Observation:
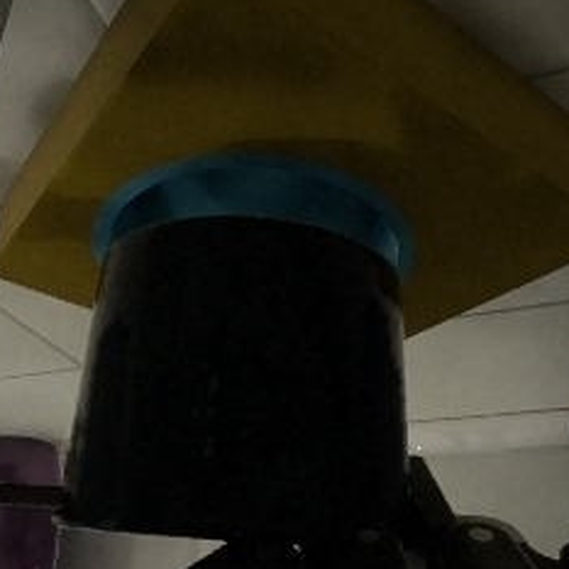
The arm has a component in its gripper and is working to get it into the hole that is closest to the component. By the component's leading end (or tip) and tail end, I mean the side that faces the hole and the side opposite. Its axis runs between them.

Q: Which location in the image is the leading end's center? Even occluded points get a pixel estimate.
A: (251, 273)
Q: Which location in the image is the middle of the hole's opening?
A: (252, 263)
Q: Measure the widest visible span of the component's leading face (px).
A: 290 px
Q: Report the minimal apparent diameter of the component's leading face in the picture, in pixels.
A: 105 px
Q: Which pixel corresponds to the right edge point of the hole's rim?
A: (395, 270)
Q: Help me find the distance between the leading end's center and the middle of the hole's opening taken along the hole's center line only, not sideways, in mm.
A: 11.7 mm
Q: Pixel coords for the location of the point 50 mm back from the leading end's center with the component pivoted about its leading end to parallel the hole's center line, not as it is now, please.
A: (241, 477)
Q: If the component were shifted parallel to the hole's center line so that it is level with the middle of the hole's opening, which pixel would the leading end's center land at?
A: (253, 233)
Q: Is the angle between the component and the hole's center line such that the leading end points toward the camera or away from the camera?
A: toward
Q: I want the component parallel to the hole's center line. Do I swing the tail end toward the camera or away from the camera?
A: toward
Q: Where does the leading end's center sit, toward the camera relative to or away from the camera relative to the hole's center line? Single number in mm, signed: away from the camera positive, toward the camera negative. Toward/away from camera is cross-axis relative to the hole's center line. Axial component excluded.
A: -13.5
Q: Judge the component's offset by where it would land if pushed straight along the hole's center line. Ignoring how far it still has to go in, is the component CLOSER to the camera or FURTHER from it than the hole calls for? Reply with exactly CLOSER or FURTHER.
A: CLOSER
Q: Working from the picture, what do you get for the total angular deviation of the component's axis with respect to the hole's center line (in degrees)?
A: 11°
